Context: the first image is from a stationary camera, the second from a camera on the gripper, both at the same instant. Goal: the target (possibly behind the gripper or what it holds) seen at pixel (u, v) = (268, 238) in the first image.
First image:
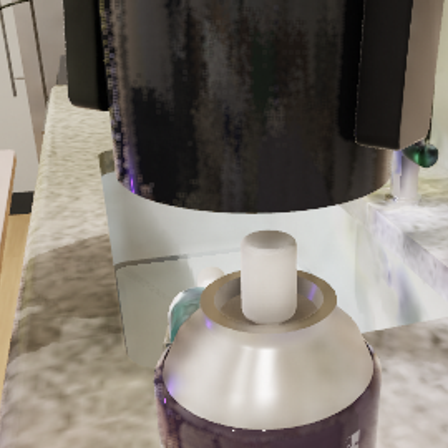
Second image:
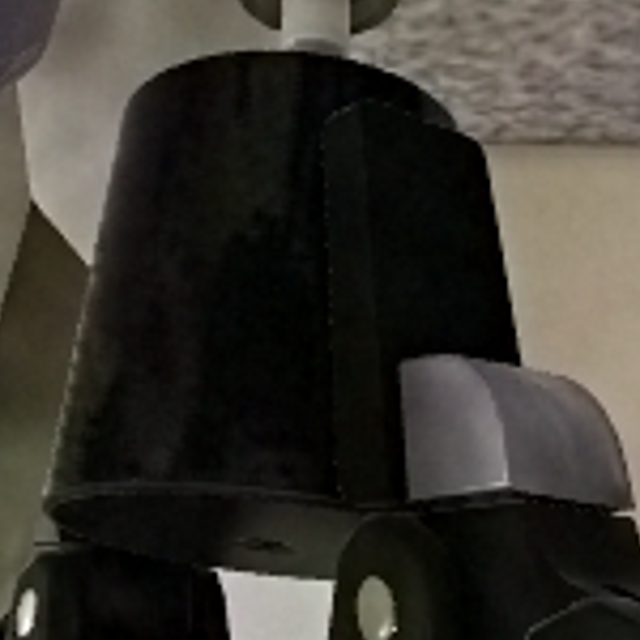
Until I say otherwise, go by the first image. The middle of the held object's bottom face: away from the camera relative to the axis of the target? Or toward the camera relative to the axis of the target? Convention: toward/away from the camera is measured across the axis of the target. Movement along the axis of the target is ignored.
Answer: Toward
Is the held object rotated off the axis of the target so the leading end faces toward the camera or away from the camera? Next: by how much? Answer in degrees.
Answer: 0°
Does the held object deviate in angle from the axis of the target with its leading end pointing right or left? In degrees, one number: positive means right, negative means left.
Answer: 0
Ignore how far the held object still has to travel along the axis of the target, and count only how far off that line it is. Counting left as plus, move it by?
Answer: -2 mm
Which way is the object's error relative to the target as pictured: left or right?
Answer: Left
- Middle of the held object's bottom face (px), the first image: (257, 165)
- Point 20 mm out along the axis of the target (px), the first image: (267, 146)
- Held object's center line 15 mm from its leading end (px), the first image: (255, 86)
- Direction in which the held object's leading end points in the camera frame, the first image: [-0.03, 0.92, 0.40]
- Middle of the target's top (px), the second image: (314, 58)
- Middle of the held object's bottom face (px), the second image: (289, 144)
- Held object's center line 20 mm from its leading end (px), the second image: (281, 283)
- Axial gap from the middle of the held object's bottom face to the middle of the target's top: 17 mm
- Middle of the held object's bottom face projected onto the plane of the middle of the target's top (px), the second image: (295, 48)
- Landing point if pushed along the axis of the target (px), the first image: (258, 245)
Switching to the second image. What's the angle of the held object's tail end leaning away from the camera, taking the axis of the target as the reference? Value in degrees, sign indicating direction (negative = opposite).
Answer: 0
